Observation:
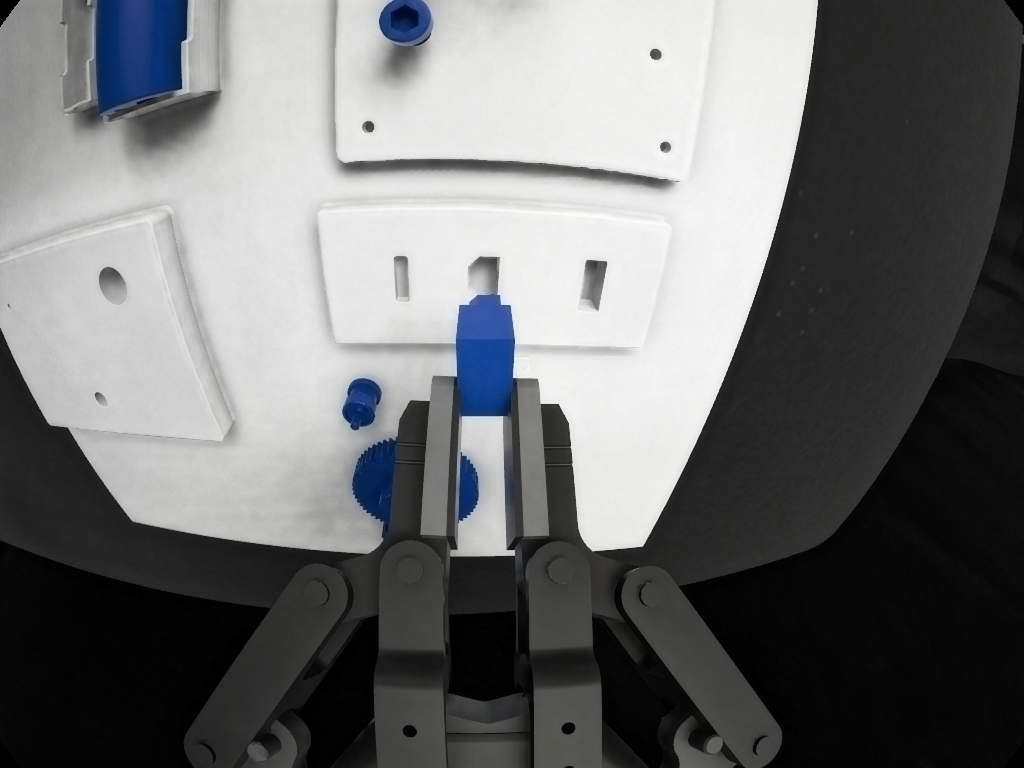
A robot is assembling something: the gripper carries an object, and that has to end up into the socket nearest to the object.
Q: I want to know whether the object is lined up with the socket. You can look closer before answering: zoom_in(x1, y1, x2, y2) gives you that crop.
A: zoom_in(420, 200, 640, 420)
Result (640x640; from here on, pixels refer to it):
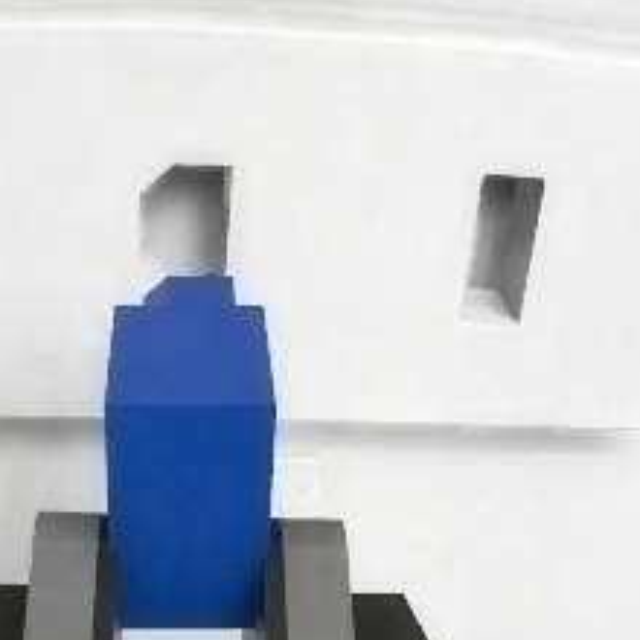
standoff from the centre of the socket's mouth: 30 mm
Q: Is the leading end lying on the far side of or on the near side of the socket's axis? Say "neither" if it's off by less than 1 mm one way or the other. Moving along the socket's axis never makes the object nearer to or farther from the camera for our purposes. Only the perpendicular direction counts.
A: near side
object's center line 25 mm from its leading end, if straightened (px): (195,516)
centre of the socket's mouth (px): (183,241)
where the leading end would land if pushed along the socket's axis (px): (181,228)
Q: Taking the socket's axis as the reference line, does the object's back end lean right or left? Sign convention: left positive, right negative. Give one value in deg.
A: 1
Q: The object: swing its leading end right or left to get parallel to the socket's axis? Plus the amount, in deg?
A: left, 1°
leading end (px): (187,356)
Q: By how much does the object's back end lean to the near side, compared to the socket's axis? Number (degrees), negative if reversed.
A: 0
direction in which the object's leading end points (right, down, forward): [-0.06, -0.60, 0.80]
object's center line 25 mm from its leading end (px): (189,514)
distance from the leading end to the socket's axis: 2 mm
